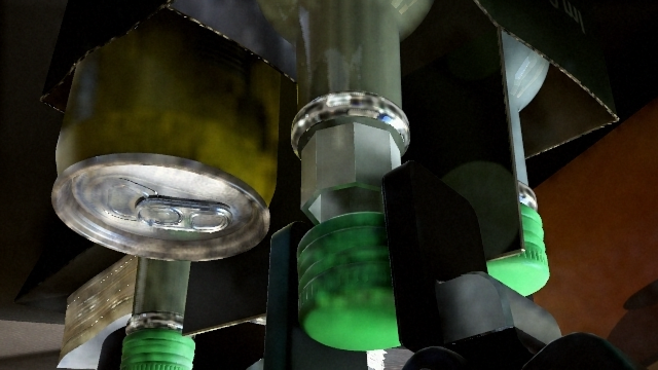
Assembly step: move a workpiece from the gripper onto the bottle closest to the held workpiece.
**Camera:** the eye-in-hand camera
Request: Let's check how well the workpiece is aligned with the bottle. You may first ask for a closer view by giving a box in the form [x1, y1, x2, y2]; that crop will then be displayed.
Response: [220, 90, 500, 370]
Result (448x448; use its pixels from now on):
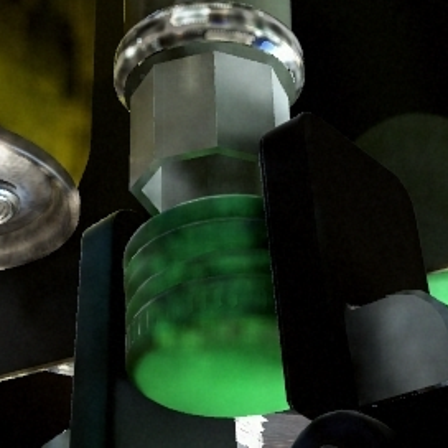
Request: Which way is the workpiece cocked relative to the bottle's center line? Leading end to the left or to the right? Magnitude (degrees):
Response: Left, 1°
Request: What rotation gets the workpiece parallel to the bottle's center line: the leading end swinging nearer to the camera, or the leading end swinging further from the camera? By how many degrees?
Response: Nearer, 6°
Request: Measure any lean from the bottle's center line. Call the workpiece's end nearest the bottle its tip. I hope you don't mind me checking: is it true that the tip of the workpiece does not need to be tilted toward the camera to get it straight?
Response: No
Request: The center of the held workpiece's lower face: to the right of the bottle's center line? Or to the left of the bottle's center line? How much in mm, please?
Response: Right, 1.7 mm
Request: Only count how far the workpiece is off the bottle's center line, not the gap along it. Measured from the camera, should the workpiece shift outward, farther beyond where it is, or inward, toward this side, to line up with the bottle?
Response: Inward
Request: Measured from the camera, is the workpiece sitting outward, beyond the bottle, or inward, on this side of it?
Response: Outward
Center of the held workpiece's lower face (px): (228, 247)
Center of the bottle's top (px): (213, 190)
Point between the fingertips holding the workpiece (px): (234, 203)
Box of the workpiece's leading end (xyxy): [124, 186, 332, 299]
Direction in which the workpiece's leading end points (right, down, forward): [-0.02, -0.79, 0.61]
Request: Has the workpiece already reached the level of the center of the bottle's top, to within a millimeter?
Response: No
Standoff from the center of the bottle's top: 7.2 mm
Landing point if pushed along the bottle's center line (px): (226, 196)
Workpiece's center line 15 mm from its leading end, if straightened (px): (233, 363)
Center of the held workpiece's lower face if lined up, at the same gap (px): (214, 242)
